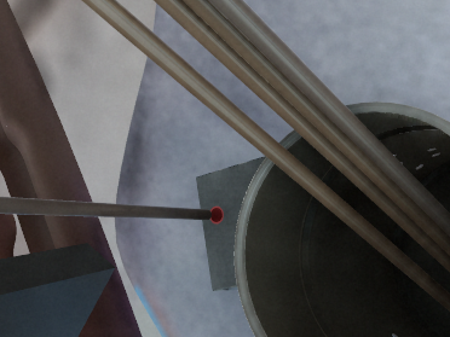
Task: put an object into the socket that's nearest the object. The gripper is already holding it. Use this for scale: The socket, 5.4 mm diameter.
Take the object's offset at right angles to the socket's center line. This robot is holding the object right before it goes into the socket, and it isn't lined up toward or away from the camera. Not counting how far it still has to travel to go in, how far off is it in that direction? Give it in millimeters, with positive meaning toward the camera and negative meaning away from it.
+2.7 mm
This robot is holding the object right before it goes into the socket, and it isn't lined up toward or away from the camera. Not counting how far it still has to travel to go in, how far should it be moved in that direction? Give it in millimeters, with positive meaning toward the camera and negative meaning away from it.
-2.7 mm
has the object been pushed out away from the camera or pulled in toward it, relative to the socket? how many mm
pulled in toward the camera, 2.7 mm
